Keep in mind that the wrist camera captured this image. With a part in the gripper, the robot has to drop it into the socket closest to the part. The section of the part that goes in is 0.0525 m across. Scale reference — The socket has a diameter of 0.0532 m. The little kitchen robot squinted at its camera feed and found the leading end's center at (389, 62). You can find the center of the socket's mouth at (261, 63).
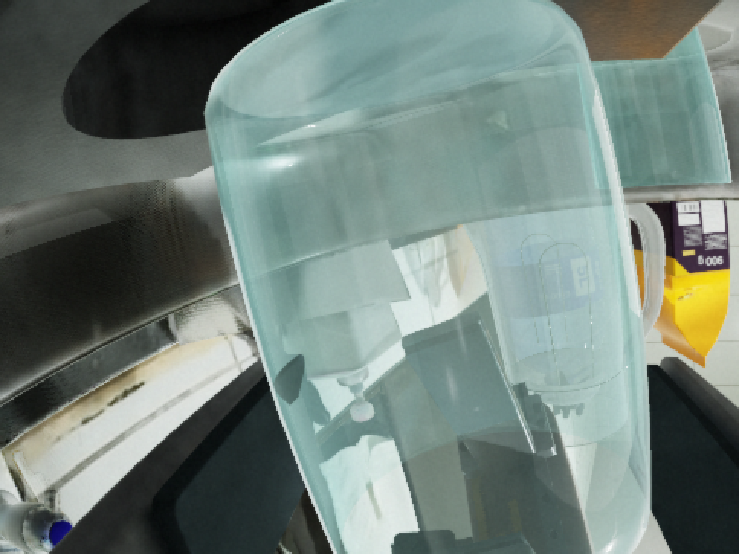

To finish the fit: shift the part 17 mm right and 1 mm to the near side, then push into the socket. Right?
No. That move goes the wrong way. Move the part 17 mm left and 1 mm to the near side. Then slide it straight in.
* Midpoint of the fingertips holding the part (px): (474, 410)
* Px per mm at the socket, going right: 7.5
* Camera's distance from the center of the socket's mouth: 7.1 cm
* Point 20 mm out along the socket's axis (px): (290, 193)
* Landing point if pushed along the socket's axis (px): (383, 36)
